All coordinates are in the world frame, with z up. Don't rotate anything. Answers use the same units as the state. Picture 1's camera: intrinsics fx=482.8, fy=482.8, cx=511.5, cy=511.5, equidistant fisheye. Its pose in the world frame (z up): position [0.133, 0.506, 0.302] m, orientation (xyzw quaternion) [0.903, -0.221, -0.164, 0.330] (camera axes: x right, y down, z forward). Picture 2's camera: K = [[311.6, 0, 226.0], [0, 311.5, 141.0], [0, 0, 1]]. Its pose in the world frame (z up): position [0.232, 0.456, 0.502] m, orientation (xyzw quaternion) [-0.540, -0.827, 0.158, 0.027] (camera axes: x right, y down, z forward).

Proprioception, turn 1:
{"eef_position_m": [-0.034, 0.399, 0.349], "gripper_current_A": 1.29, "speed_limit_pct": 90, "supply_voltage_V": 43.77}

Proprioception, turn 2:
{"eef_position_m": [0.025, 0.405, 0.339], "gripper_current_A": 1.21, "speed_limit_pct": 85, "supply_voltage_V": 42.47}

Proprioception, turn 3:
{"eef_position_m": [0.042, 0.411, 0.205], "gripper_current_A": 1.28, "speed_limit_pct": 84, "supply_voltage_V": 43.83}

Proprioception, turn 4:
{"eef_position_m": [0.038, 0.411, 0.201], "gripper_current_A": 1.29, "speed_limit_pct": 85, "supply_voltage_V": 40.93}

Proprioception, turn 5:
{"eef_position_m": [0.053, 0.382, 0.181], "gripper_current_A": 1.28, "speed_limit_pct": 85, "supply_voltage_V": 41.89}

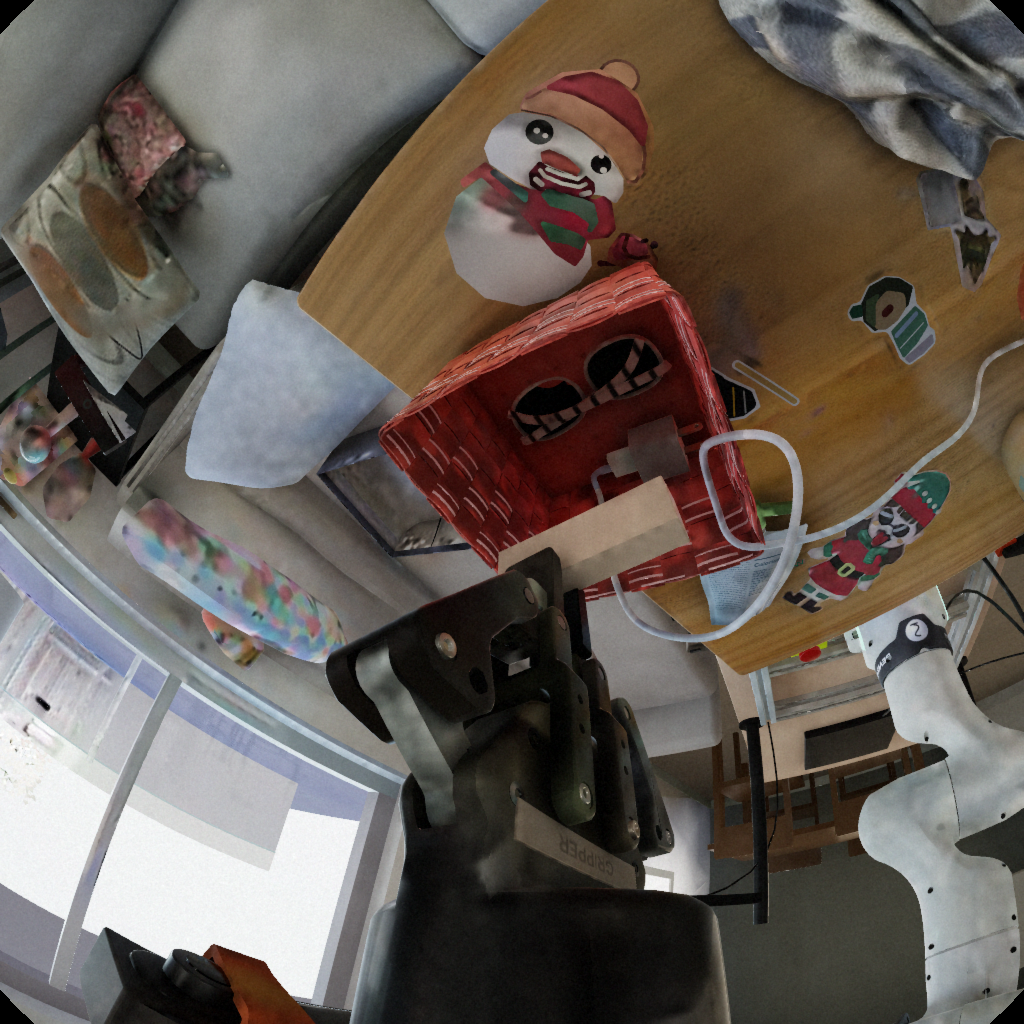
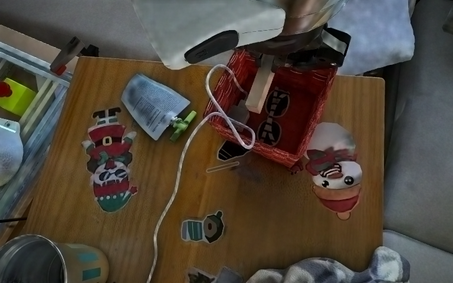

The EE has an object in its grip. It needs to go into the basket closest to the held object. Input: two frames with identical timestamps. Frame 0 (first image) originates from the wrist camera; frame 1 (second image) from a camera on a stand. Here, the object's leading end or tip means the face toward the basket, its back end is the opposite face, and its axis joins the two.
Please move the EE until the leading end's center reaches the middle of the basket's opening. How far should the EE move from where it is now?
[0.004, 0.008, -0.016]

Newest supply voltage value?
41.89 V
